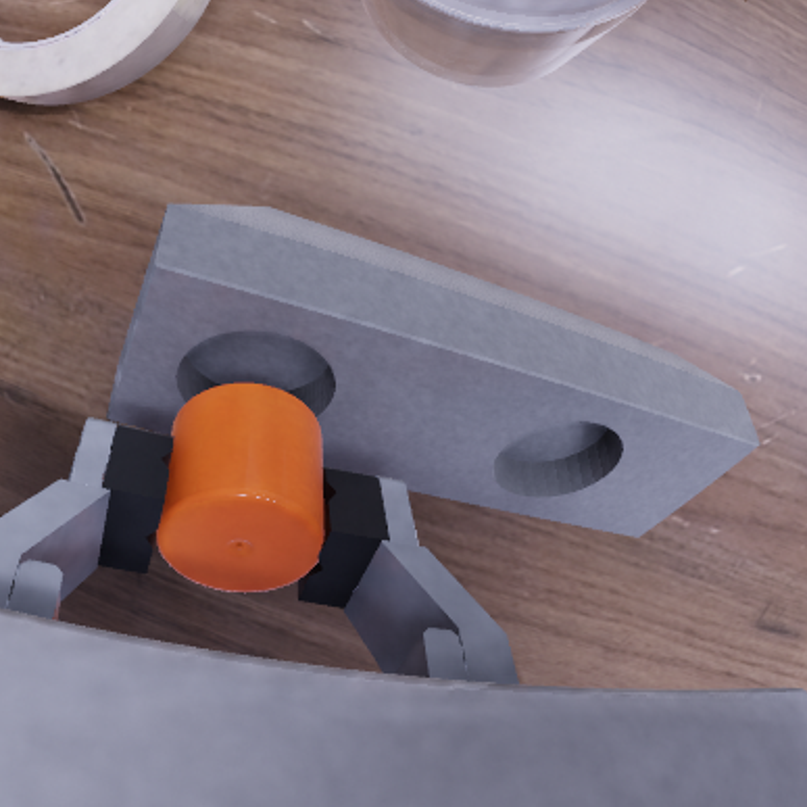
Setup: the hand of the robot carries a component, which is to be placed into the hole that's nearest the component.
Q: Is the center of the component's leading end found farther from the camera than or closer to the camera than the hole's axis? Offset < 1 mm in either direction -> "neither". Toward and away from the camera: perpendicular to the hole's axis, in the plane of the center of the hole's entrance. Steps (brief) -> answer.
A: Leading end at (246, 438), hole at (255, 385)
Gap along the axis ≈ 15.0 mm
Pushed straight in, it lands at (252, 374)
Its miss has a component of 10.7 px closer to the camera
Scale that way ≈ 3.32 px/mm
Offset = 10.7 / 3.32 = 3.2 mm
Final answer: closer
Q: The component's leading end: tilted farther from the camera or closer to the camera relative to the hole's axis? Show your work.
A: If it were straight, the component would be seen about 55° from end-on
It's seen about 45° from end-on
Its tail end leans 55 - 45 = 10° closer to the camera, so its leading end points farther from the camera
Final answer: farther
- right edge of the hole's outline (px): (334, 391)
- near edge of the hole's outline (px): (259, 330)
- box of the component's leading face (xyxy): [172, 382, 321, 487]
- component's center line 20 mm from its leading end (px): (241, 527)
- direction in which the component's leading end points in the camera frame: [0.05, -0.63, 0.77]
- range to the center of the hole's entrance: 14.7 cm
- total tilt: 10°
